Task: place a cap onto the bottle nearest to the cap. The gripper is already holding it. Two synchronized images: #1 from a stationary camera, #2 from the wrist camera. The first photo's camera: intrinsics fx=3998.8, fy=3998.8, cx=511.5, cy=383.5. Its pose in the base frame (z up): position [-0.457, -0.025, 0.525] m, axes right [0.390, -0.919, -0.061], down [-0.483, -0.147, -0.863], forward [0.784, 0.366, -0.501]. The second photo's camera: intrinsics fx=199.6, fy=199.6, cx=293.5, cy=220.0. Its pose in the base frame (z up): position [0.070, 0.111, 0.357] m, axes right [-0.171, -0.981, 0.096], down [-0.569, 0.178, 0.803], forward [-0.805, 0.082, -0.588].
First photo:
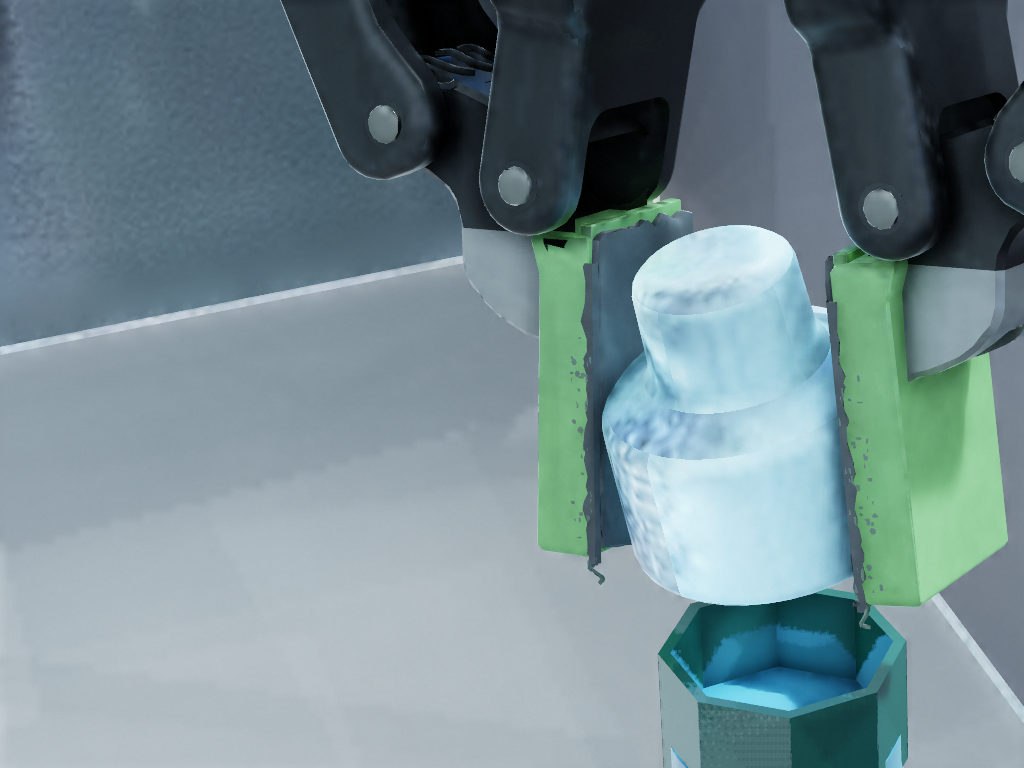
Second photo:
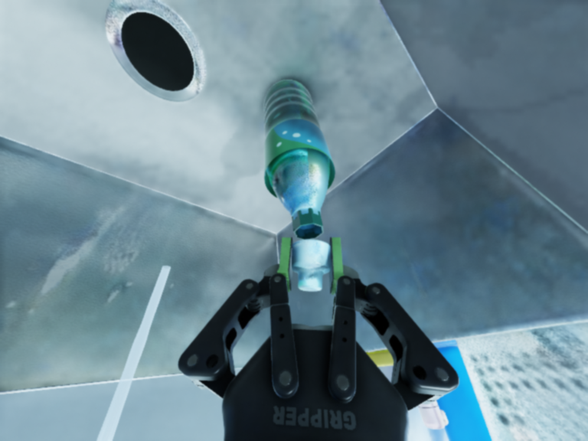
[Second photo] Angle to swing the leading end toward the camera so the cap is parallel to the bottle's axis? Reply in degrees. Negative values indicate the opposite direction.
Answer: -5
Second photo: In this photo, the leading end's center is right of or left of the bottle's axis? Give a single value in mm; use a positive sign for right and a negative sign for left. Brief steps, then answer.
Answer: Leading end at (310, 246), bottle at (308, 232)
Gap along the axis ≈ 16.3 mm
Pushed straight on, it lands at (308, 231)
Its miss has a component of 0.3 px left
Scale that way ≈ 1.08 px/mm
Offset = 0.3 / 1.08 = 0.3 mm
Final answer: -0.3
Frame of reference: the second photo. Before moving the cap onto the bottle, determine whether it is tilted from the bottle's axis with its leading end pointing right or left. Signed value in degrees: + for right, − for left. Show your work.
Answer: Leading end at (310, 246)
30 mm back along its center line: (310, 281)
If it were straight, that would be at (316, 280)
The difference has a component of 6.6 px left
At about 1.26 px/mm, that's 6.6 / 1.26 = 5.2 mm
Its tail end leans asin(5.2 / 30) = 10° that way, so its leading end points right
Final answer: 10
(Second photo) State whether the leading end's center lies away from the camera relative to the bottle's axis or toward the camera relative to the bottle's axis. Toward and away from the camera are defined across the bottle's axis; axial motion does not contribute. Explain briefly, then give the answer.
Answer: The second photo: leading end at (310, 246), bottle at (308, 232)
The first photo: leading end at (780, 523), bottle at (781, 647)
Let g be the gap along the axis, d the offset away from the second photo's camera, and s the offset to the right in the second photo
s ≈ -0.3 mm
In the second photo it looks 12.9 mm out along the axis: 0.85 g + 0.53 d = 12.9
In the first photo it looks 14.4 mm out along the axis: 0.83 g - 0.52 d - 0.21 s = 14.4
Solving: g = 16.2 mm, d = -1.7 mm
Final answer: toward
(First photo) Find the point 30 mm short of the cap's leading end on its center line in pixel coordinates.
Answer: (722, 307)
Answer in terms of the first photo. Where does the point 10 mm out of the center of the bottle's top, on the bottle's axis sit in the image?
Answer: (779, 576)
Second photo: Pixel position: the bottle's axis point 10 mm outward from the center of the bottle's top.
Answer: (310, 241)
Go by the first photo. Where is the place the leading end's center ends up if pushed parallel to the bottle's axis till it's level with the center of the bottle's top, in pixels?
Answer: (784, 639)
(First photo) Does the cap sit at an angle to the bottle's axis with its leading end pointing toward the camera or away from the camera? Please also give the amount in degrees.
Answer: away, 1°
